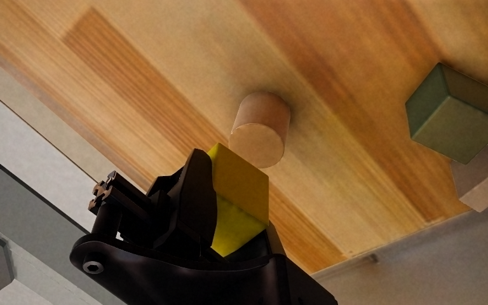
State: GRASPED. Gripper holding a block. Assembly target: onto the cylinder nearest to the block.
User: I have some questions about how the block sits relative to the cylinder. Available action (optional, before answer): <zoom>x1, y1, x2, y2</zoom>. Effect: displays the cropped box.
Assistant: <zoom>110, 50, 350, 290</zoom>
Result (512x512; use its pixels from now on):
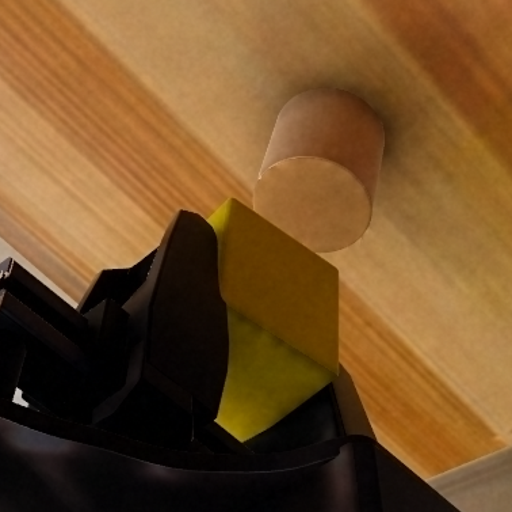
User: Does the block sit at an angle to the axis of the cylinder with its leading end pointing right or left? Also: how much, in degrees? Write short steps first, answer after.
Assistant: Leading end at (240,274)
20 mm back along its center line: (231,346)
If it were straight, that would be at (217,345)
The difference has a component of 13.9 px right
At about 5.47 px/mm, that's 13.9 / 5.47 = 2.5 mm
Its back end leans asin(2.5 / 20) = 7° that way, so its leading end points left
=> 7° left
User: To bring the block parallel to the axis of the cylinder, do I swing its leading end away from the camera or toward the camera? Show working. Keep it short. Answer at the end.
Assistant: Leading end at (240,274)
20 mm back along its center line: (231,346)
If it were straight, that would be at (217,345)
The difference has a component of 2.3 px toward the camera
At about 3.74 px/mm, that's 2.3 / 3.74 = 0.6 mm
Its back end leans asin(0.6 / 20) = 2° that way, so its leading end points away from the camera
=> Toward
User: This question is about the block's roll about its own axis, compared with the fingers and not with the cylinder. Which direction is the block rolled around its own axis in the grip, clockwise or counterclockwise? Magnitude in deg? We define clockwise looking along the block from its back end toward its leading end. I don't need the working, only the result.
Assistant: 10° counterclockwise
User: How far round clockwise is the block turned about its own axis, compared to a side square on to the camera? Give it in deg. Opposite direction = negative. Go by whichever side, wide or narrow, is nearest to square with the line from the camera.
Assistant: 34
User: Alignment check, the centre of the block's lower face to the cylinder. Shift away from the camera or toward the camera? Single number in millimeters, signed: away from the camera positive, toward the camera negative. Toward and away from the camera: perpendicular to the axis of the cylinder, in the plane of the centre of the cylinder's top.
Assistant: 7.0
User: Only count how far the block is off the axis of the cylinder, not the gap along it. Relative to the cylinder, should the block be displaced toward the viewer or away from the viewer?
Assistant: Away from the viewer
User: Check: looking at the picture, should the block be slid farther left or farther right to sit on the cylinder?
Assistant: Farther right
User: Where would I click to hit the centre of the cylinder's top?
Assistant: (311,207)
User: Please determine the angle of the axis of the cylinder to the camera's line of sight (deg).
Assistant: 39
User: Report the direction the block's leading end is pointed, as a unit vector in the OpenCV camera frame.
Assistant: [0.04, -0.62, 0.78]
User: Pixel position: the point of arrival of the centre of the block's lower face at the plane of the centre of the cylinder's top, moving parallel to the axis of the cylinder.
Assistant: (272,171)
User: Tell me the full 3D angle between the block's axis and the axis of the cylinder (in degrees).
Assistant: 8
